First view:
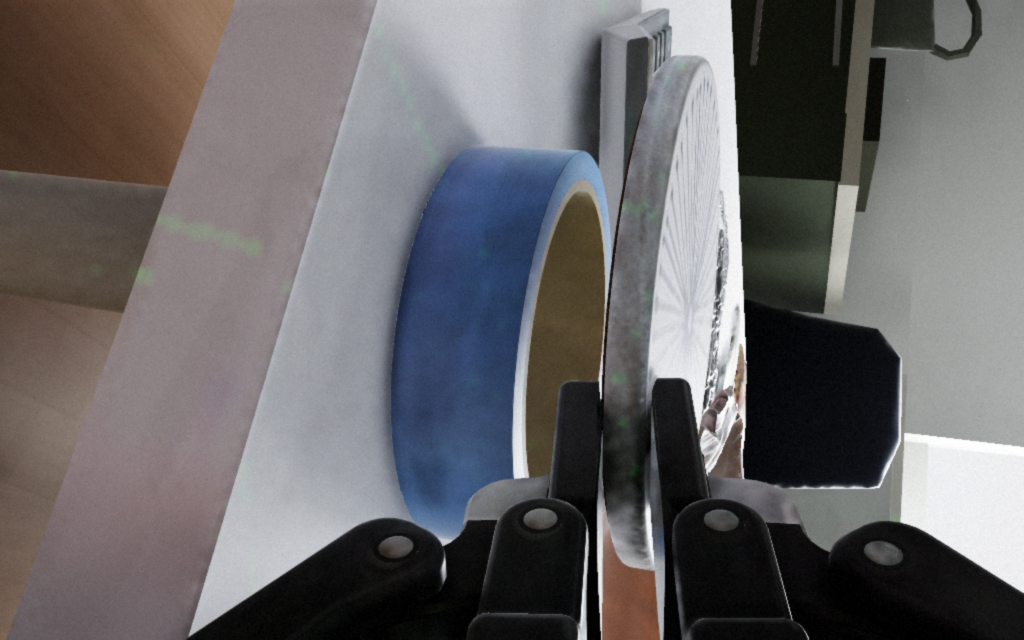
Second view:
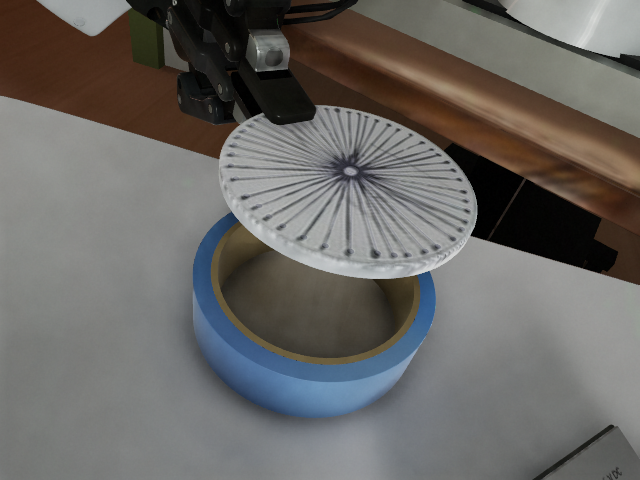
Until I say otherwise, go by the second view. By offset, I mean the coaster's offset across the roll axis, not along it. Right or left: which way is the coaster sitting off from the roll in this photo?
right
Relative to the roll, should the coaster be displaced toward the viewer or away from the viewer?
Toward the viewer
